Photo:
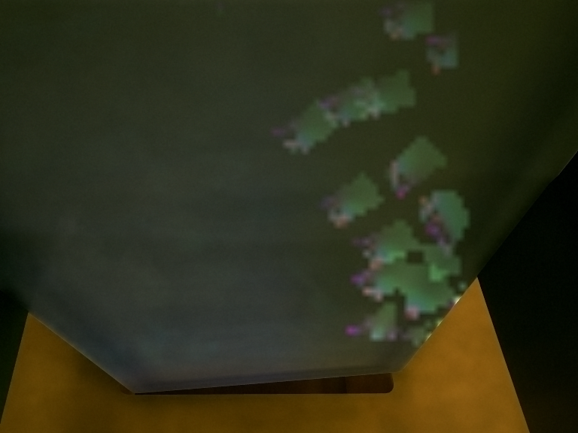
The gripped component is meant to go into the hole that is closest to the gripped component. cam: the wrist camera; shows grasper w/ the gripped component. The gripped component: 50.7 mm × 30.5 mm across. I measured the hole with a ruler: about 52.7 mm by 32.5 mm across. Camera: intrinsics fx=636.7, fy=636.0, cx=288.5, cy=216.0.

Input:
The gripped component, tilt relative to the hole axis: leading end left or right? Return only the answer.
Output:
right
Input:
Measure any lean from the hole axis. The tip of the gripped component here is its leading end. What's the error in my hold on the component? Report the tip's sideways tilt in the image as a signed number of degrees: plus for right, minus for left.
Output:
5°
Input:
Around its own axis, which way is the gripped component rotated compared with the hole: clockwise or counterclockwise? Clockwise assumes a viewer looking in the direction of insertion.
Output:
counterclockwise
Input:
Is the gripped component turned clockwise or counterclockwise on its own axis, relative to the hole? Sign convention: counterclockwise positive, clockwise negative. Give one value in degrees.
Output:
2
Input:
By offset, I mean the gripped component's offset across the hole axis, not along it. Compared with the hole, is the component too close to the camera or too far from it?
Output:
Too close
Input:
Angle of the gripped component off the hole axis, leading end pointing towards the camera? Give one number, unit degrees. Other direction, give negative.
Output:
-16
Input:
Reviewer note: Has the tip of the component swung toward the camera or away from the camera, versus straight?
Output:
The tip has swung 16° away from the camera.
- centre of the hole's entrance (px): [258, 319]
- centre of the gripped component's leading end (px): [263, 304]
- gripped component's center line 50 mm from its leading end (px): [248, 181]
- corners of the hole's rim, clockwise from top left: [133, 251], [370, 258], [395, 393], [117, 394]
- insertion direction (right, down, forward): [-0.14, 0.63, 0.76]
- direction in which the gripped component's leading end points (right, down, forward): [0.00, 0.42, 0.91]
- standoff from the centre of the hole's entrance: 8.9 mm
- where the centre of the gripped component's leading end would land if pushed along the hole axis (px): [258, 327]
